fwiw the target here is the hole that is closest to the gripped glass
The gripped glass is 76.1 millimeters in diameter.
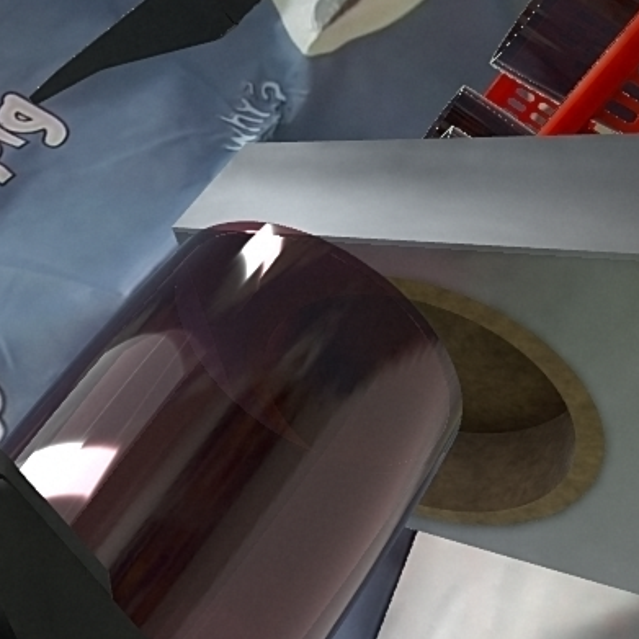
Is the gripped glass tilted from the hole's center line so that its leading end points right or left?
Right
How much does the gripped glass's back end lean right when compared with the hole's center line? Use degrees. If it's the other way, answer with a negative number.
-5
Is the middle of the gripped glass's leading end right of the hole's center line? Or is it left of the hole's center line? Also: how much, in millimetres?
27.9 mm left
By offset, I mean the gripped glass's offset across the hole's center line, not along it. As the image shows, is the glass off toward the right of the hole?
No
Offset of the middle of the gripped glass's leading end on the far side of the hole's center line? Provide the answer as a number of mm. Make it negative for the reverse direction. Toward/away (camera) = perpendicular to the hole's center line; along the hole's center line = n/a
-17.8
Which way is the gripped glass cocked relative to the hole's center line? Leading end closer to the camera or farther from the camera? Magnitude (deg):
2° closer
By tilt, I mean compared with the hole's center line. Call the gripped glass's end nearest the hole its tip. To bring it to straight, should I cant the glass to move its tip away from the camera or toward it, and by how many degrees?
Tip away from the camera, 2°
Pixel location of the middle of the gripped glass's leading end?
(298, 358)
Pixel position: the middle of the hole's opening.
(402, 413)
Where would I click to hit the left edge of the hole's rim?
(266, 345)
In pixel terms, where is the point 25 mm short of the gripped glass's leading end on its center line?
(241, 432)
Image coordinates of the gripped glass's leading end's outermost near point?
(339, 246)
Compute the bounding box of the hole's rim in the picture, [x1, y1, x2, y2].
[264, 294, 575, 511]
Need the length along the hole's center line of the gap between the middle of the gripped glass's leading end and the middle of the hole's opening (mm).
13.2
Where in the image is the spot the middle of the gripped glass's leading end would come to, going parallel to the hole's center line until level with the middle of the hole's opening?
(320, 321)
